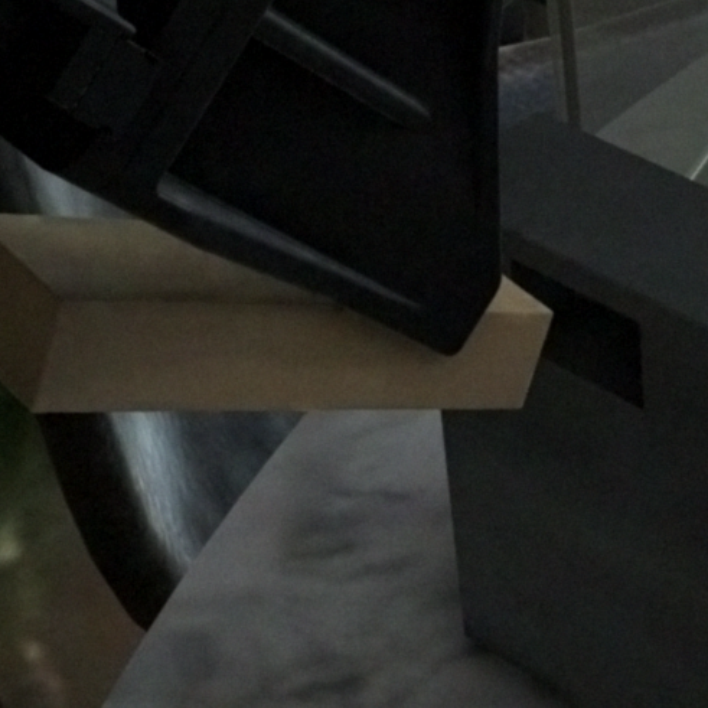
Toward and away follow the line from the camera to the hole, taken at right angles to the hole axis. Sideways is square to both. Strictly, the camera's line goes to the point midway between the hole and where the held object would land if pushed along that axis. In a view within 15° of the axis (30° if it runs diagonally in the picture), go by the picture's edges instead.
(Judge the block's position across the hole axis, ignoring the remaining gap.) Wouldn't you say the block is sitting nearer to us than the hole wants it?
Yes
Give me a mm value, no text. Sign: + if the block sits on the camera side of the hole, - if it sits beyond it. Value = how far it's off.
13
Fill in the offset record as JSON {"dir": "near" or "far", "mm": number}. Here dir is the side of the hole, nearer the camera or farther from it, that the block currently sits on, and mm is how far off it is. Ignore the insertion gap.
{"dir": "near", "mm": 13}
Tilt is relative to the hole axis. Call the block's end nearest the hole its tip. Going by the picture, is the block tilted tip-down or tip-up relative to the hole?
tip-down
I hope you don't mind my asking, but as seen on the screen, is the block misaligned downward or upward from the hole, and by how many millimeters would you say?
Upward, 8 mm
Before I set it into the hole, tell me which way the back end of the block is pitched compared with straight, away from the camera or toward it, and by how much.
Toward the camera by 13.2°
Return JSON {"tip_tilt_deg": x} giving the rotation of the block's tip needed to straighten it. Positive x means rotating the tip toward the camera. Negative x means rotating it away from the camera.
{"tip_tilt_deg": 13.2}
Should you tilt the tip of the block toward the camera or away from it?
toward
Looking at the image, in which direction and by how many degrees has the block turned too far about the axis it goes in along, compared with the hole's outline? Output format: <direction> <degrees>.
clockwise 2.6
